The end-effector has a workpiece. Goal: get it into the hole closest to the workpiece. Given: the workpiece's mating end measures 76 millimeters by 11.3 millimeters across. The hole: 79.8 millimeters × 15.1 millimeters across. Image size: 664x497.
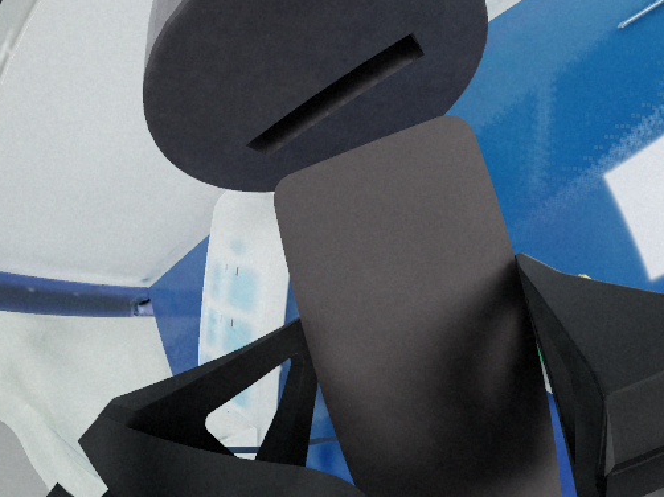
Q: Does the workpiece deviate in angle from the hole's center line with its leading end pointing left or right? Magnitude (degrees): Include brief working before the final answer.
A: Leading end at (364, 150)
50 mm back along its center line: (402, 289)
If it were straight, that would be at (423, 282)
The difference has a component of 23.2 px left
At about 3.13 px/mm, that's 23.2 / 3.13 = 7.4 mm
Its rear end leans asin(7.4 / 50) = 9° that way, so its leading end points right
Answer: right, 9 degrees

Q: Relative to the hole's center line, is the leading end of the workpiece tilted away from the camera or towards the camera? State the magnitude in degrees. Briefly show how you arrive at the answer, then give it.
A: If it were straight, the workpiece would be seen about 61° from end-on
It's seen about 71° from end-on
Its rear end leans 71 - 61 = 10° away from the camera, so its leading end points towards the camera
Answer: towards, 10 degrees

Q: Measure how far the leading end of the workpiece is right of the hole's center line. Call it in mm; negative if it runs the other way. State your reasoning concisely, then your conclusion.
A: Leading end at (364, 150), hole at (332, 98)
Gap along the axis ≈ 26.9 mm
Pushed straight in, it lands at (339, 96)
Its miss has a component of 7.9 px right
Scale that way ≈ 2.54 px/mm
Offset = 7.9 / 2.54 = 3.1 mm
Answer: +3.1

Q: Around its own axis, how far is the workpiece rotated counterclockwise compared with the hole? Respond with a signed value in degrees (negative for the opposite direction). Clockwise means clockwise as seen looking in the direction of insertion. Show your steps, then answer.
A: Across its leading end, its midline runs from (286, 180) to (454, 117)
Matched to the hole, that would run from (287, 181) to (453, 116)
So it's rolled about 1° clockwise
Answer: -1
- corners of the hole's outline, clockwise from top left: (245, 145), (412, 32), (424, 54), (268, 156)
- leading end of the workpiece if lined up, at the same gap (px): (355, 153)
